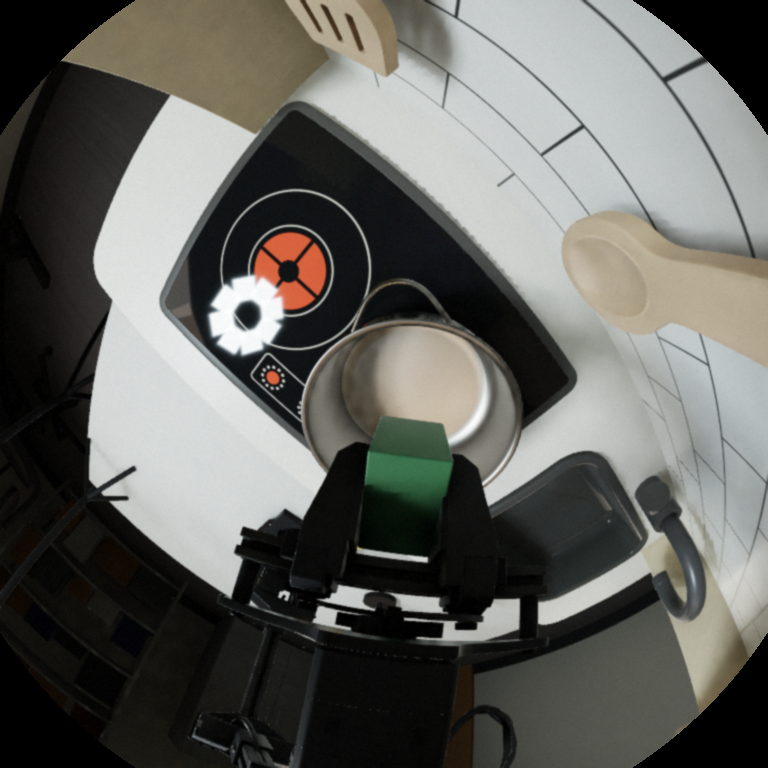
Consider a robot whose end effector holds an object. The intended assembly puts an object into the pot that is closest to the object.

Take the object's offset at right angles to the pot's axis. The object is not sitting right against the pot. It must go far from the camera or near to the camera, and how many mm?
Far from the camera, by 8.4 mm.
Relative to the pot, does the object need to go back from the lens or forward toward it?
Back from the lens, 8.4 mm.
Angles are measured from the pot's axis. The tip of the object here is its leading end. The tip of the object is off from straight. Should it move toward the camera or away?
toward
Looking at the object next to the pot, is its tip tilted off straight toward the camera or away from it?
Its tip is tilted off away from the camera.
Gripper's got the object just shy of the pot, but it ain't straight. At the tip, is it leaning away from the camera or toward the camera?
Away
